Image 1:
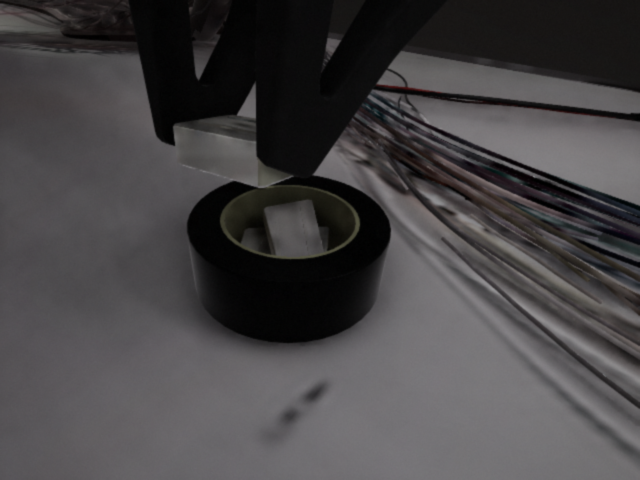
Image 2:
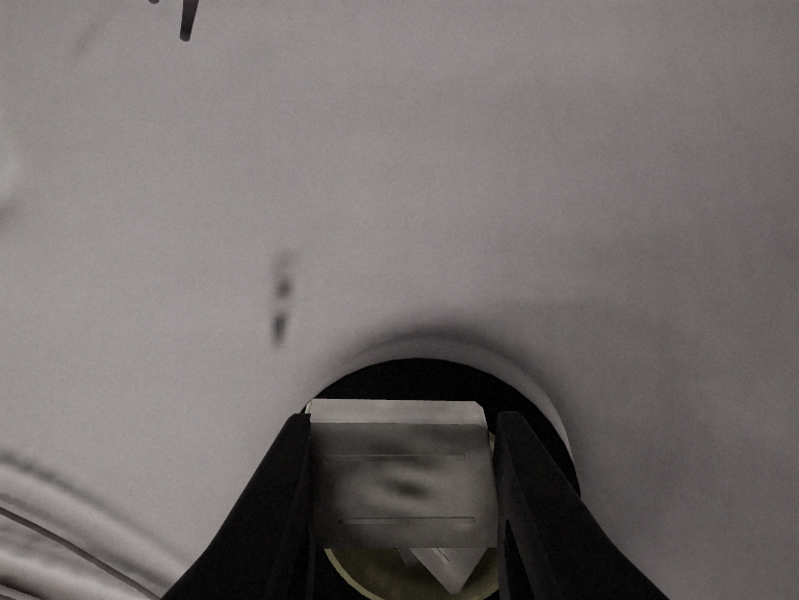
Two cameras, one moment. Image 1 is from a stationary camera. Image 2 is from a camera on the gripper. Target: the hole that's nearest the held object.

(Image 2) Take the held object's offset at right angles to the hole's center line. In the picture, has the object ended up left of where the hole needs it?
Yes
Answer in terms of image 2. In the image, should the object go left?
No
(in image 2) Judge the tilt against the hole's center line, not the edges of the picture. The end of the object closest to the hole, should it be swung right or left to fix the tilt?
It should be swung right.
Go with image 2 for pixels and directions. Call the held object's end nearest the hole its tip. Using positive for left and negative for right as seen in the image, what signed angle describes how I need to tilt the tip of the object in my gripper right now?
-8°
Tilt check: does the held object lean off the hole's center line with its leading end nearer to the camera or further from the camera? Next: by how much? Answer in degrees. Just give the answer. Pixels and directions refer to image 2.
Nearer, 6°
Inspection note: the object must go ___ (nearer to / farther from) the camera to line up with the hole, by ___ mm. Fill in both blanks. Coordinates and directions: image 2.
Farther from, 17 mm
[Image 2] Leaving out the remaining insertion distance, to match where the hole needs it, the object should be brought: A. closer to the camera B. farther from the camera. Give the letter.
B
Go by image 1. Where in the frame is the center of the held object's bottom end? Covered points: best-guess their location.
(244, 165)
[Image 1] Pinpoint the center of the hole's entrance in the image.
(291, 216)
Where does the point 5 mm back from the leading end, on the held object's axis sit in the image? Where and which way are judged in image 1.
(243, 142)
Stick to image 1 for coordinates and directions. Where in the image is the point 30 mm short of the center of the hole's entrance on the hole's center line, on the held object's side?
(293, 110)
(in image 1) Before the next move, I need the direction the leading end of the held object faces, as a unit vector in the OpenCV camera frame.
[-0.04, 0.90, 0.43]
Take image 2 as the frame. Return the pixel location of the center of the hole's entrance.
(421, 513)
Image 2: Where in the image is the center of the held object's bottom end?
(405, 459)
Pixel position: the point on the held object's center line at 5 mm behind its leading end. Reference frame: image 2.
(405, 474)
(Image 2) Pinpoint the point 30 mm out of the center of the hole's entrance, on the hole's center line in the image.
(404, 596)
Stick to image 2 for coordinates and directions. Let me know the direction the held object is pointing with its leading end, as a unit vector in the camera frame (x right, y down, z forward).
[-0.01, -0.29, 0.96]
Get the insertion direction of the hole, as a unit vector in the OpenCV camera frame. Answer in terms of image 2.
[0.11, -0.16, 0.98]
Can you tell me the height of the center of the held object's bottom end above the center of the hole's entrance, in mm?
22 mm
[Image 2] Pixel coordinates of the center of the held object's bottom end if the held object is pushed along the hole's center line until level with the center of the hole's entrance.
(417, 416)
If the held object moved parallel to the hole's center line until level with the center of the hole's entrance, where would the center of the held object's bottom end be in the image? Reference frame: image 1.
(248, 246)
